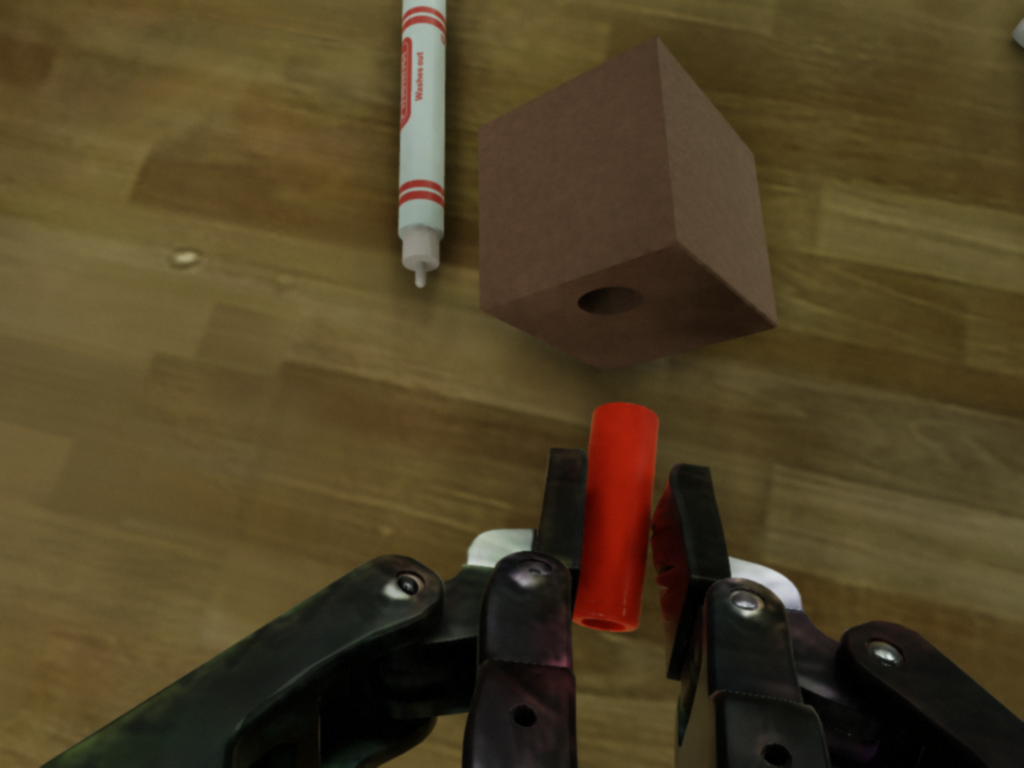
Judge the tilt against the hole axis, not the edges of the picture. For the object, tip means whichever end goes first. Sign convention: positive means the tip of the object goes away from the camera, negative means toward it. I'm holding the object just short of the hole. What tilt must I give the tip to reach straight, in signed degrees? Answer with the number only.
-10
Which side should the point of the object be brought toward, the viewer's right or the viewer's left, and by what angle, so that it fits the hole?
The viewer's left, 9°
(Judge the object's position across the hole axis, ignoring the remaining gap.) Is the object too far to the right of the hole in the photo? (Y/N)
Y
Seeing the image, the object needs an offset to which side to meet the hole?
The left
